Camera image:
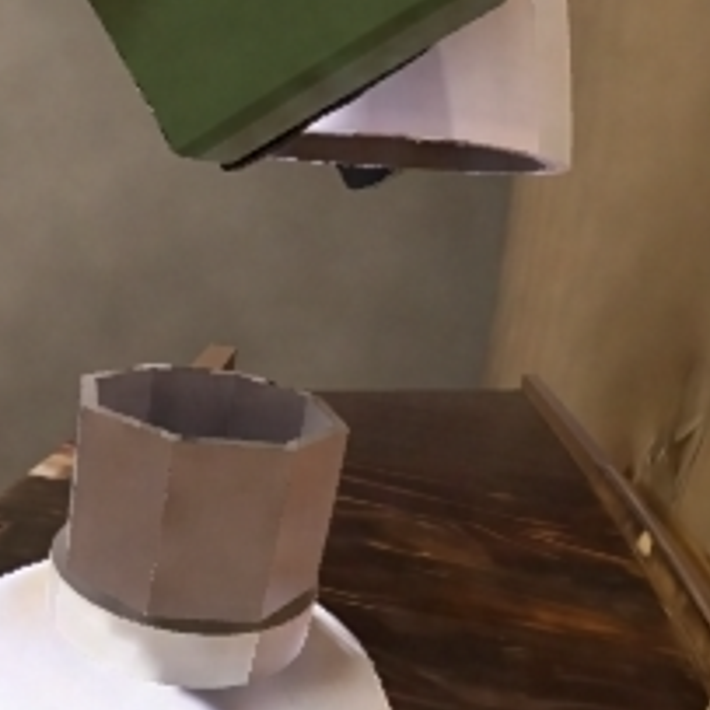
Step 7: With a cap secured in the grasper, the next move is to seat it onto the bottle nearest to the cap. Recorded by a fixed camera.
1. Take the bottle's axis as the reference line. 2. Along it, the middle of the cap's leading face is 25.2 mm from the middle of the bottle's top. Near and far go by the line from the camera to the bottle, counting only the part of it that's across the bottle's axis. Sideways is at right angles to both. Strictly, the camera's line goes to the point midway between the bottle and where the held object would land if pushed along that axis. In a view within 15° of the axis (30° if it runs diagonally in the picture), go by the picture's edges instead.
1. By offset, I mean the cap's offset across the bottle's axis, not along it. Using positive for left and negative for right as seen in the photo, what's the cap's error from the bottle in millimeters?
-12.9 mm
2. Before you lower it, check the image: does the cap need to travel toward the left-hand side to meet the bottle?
Yes
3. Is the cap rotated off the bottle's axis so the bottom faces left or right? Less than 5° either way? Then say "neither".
neither
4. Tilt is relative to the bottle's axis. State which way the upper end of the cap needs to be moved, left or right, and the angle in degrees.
Right, 3.7 degrees
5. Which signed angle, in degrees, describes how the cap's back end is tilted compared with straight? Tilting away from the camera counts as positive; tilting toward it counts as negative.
+2.4°
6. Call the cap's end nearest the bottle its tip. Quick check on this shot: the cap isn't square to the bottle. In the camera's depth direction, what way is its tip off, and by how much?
Toward the camera, 2.4°
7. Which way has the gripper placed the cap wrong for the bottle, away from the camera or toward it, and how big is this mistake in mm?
Toward the camera, 5.8 mm.
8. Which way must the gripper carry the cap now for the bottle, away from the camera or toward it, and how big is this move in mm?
Away from the camera, 5.8 mm.
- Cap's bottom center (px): (380, 155)
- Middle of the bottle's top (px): (211, 400)
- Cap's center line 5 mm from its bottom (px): (380, 97)
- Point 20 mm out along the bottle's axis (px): (233, 195)
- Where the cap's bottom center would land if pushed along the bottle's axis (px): (340, 439)
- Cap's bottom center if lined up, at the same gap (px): (238, 140)
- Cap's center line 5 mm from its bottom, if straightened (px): (384, 97)
